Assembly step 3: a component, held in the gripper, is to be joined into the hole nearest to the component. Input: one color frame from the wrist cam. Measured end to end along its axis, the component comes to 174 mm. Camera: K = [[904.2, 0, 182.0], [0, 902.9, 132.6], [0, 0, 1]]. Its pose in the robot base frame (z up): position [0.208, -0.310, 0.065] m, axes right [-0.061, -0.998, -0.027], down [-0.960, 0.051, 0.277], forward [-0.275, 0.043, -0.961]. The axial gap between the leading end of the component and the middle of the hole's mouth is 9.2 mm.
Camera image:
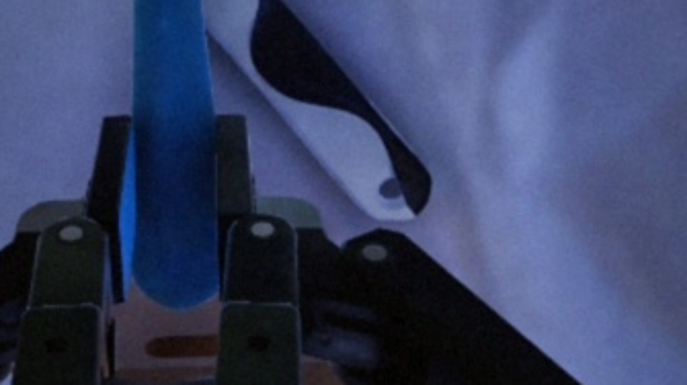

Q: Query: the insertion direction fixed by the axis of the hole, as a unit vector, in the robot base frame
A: [-1.00, 0.00, 0.00]

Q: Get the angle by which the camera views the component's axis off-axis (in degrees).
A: 65 deg

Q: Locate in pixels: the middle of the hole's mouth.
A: [196, 345]

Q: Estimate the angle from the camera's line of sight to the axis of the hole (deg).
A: 61 deg

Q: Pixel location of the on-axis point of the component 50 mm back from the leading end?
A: [171, 97]

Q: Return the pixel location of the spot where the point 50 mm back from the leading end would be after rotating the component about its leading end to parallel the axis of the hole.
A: [166, 99]

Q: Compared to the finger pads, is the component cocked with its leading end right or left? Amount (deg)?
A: right, 2 deg

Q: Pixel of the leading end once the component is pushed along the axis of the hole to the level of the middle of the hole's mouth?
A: [183, 345]

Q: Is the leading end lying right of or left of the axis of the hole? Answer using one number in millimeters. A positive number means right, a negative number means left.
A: -3.2

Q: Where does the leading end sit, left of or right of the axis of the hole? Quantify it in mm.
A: left, 3.2 mm

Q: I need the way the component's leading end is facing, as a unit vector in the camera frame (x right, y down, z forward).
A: [0.04, 0.97, 0.24]

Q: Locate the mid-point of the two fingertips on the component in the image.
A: [176, 151]

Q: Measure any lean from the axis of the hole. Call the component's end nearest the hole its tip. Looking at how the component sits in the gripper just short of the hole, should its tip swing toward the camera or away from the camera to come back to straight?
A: Its tip should swing 2° away from the camera.

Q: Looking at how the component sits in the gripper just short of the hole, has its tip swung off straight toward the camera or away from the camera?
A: Its tip has swung 2° toward the camera.

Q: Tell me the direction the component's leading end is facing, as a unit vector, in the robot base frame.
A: [-1.00, 0.02, 0.04]

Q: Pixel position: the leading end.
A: [180, 309]
